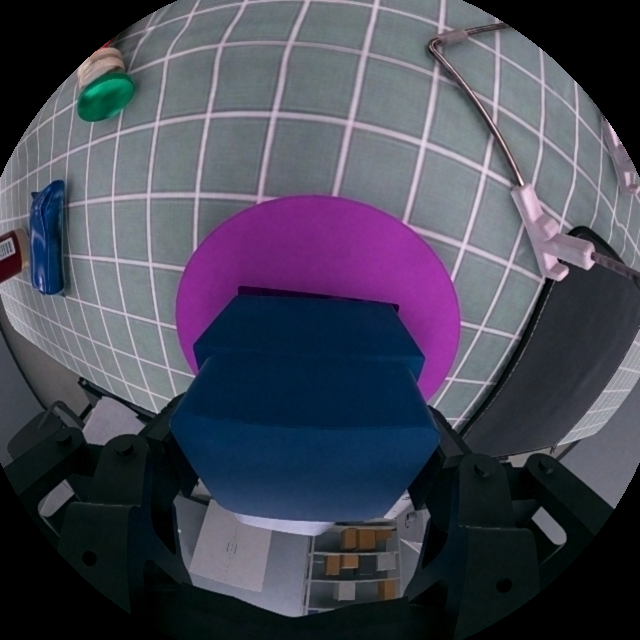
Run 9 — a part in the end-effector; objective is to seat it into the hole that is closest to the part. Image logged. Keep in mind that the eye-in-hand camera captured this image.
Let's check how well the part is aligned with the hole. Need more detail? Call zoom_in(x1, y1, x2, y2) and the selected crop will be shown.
zoom_in(180, 220, 530, 570)
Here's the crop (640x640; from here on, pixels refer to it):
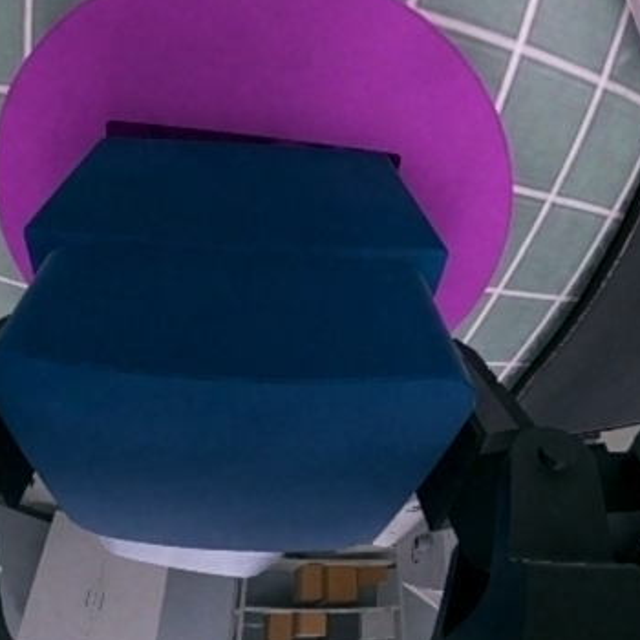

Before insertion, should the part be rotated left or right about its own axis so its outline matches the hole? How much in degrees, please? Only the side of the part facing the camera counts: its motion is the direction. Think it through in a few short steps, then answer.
Across its leading end, its midline runs from x=111, y=255 to x=362, y=269
Matched to the hole, that would run from x=110, y=251 to x=361, y=273
So it's rolled about 2° left
Final answer: 2° right

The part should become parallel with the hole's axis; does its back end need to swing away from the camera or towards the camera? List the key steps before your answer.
If it were straight, the part would be seen about 40° from end-on
It's seen about 36° from end-on
Its back end leans 40 - 36 = 4° towards the camera, so its leading end points away from the camera
Final answer: away

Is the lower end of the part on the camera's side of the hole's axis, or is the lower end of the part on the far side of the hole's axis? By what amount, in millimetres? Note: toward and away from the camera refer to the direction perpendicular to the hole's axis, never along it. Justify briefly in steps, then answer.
Leading end at x=236, y=264, hole at x=240, y=256
Gap along the axis ≈ 4.6 mm
Pushed straight in, it lands at x=238, y=253
Its miss has a component of 3.0 px towards the camera
Scale that way ≈ 3.05 px/mm
Offset = 3.0 / 3.05 = 1.0 mm
Final answer: 1.0 mm to the camera's side

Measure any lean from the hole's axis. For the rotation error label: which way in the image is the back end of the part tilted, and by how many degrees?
Right, 3°

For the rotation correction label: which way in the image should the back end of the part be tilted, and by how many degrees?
Left, 3°

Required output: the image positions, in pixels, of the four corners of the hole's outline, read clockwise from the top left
x=105, y=119, x=402, y=154, x=340, y=351, x=125, y=323

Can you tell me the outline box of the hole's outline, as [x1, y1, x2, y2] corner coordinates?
[105, 119, 402, 351]

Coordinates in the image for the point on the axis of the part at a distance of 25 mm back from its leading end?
x=232, y=338

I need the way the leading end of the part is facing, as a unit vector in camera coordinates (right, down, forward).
[0.00, -0.43, 0.90]

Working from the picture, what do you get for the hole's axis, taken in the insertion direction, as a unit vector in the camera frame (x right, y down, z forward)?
[0.07, -0.49, 0.87]

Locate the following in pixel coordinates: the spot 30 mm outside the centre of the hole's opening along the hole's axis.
x=226, y=347

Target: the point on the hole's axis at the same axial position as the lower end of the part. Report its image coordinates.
x=238, y=268

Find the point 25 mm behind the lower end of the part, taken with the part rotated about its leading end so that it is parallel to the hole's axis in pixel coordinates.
x=223, y=342
